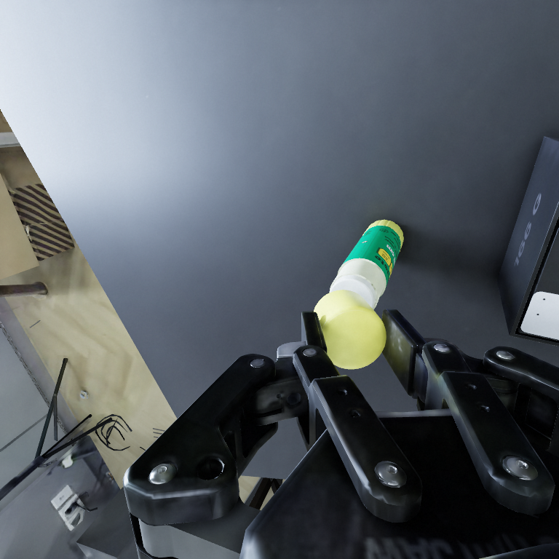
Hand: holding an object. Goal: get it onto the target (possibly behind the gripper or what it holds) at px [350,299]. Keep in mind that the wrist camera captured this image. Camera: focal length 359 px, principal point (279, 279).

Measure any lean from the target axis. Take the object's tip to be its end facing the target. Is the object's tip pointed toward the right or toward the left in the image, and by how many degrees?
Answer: Toward the left, 18°
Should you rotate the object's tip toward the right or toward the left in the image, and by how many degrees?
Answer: Toward the right, 18°
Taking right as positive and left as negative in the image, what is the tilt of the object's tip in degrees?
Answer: -18°
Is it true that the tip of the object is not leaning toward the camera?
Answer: Yes
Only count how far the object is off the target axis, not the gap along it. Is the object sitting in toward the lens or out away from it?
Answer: out
